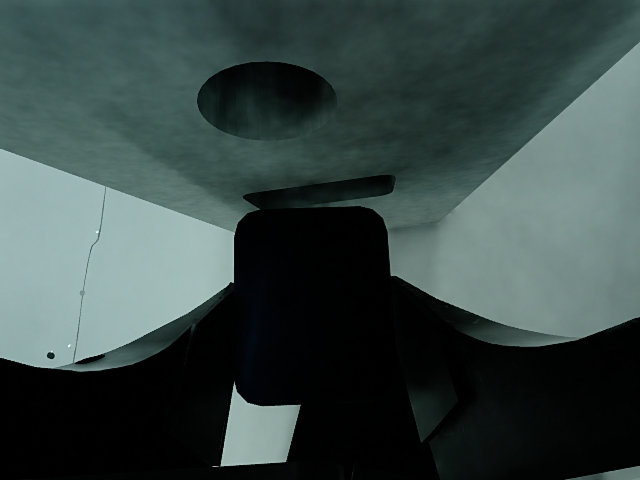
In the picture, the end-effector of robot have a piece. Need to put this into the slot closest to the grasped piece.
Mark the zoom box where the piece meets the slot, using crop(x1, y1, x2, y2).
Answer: crop(160, 110, 530, 480)
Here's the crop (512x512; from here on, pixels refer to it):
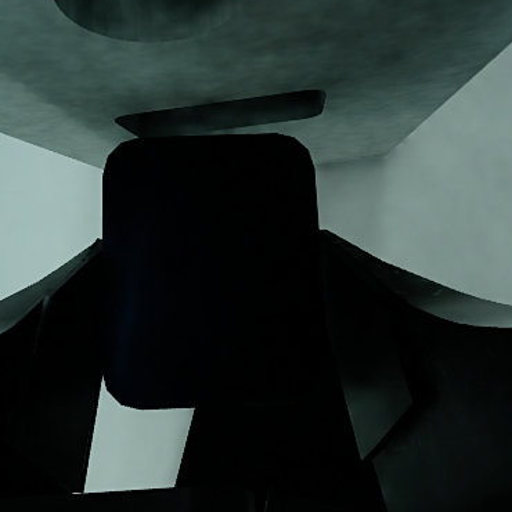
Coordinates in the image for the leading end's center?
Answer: (208, 142)
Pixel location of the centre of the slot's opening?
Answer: (222, 117)
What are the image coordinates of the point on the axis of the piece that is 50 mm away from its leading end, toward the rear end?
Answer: (213, 295)
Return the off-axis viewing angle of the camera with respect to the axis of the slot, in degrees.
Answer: 74°
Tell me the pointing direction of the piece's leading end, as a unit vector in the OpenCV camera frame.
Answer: [-0.04, -0.99, 0.16]
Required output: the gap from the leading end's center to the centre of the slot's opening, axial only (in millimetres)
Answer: 7.6 mm
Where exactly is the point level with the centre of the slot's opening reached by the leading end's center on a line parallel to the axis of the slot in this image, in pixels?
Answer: (206, 120)
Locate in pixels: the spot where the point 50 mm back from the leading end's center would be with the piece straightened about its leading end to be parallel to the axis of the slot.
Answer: (221, 294)
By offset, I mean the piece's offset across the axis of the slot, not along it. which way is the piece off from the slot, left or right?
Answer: left
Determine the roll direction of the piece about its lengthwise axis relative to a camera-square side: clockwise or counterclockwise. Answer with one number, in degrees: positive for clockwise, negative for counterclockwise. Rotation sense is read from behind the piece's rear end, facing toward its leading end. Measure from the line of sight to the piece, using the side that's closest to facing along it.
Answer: 0
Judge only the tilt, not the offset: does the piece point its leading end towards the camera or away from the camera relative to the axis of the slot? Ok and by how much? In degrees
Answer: Away, 1°
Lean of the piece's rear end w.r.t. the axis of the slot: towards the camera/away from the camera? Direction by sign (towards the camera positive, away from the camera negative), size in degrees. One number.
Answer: 1
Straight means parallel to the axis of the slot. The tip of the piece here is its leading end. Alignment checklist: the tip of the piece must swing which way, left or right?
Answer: left
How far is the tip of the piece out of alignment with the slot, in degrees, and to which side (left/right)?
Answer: 3 degrees, right
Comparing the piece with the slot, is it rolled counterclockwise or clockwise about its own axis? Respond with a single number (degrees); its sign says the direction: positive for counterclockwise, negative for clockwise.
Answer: -10
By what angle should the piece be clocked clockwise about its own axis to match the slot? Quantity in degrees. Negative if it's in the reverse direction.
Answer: -10
